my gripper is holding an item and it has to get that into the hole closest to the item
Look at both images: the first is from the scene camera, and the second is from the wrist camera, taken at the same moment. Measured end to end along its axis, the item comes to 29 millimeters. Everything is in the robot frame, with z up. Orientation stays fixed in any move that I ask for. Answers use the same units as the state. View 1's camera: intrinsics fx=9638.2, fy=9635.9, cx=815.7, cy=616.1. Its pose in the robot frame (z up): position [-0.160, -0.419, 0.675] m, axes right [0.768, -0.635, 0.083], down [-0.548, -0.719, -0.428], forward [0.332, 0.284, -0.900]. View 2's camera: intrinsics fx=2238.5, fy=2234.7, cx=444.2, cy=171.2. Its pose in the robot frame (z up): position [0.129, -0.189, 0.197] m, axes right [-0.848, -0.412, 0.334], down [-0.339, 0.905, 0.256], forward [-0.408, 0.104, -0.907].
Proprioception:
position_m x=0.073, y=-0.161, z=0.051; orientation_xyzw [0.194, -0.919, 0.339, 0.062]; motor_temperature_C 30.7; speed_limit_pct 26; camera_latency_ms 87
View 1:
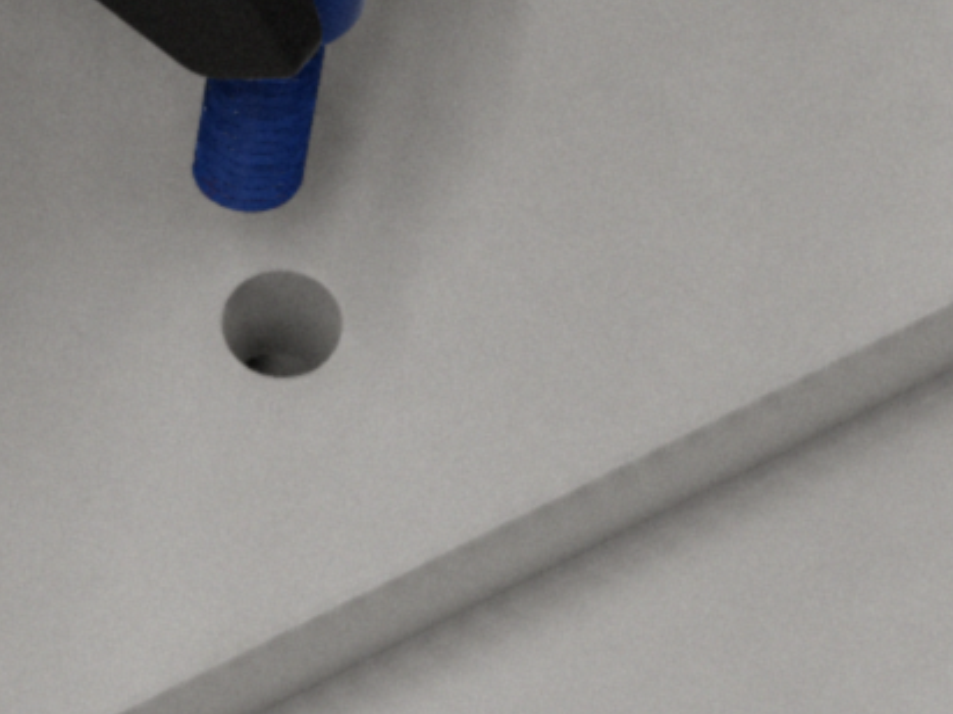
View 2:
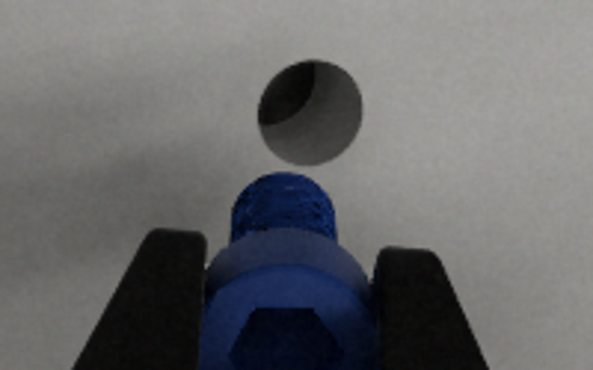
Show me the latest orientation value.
[0.194, -0.919, 0.339, 0.062]

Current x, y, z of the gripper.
x=0.073, y=-0.161, z=0.051
